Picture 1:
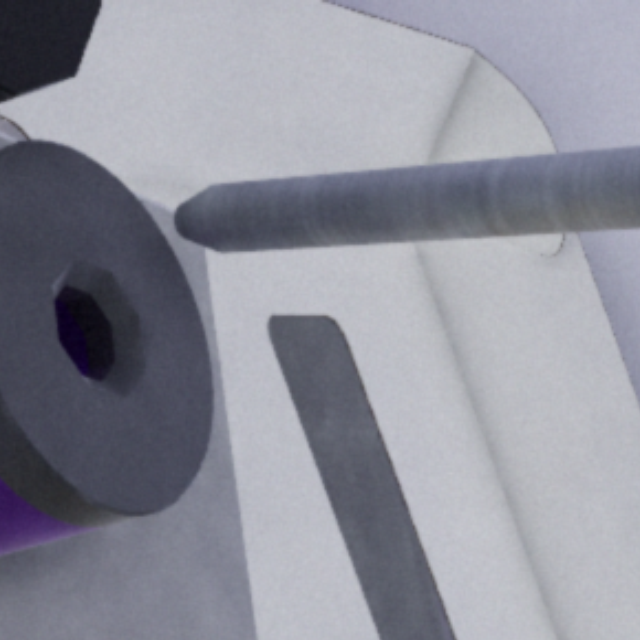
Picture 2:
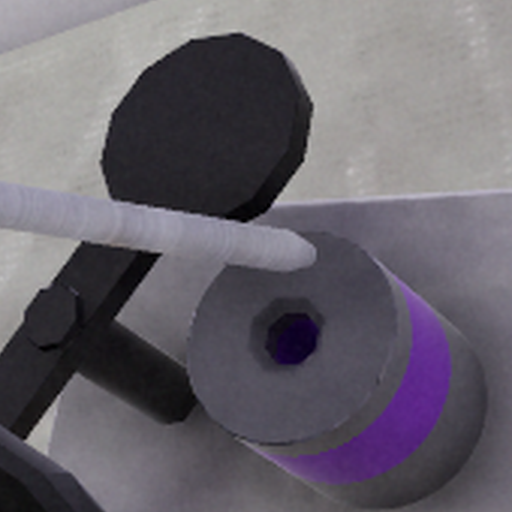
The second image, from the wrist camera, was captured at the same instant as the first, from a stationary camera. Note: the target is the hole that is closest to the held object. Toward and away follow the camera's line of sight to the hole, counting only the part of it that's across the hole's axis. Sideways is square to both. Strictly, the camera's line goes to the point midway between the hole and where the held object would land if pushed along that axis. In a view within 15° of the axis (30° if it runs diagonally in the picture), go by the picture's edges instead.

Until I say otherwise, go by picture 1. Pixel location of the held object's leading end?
(185, 221)
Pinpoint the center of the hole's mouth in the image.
(100, 328)
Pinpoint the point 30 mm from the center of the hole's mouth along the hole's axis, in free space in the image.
(460, 213)
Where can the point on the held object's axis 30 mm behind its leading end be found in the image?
(491, 198)
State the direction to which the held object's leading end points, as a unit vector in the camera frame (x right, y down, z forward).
[-0.81, -0.08, 0.58]
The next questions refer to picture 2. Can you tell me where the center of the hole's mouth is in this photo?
(285, 334)
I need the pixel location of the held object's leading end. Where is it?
(308, 254)
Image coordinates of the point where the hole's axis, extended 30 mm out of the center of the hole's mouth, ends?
(148, 231)
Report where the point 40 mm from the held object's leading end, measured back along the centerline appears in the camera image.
(44, 211)
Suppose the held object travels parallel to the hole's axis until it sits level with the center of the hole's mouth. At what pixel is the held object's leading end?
(331, 272)
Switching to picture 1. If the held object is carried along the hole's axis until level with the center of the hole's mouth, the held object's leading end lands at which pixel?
(127, 240)
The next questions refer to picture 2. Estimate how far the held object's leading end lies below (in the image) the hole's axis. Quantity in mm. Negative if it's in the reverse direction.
-9.3
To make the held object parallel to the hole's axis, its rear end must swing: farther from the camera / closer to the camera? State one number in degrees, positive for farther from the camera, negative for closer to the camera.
-1
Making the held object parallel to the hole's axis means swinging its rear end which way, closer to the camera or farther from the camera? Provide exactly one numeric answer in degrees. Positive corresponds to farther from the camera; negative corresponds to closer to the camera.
-1
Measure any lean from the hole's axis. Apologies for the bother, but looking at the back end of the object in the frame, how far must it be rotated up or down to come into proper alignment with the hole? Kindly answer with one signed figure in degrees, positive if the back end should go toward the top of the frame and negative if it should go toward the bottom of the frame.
+21°
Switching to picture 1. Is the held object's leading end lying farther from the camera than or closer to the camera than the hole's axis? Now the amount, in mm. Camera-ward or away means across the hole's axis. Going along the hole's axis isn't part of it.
Farther, 7.6 mm
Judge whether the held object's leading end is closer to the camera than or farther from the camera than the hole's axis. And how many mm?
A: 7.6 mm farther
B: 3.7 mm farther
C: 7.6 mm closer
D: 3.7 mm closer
A
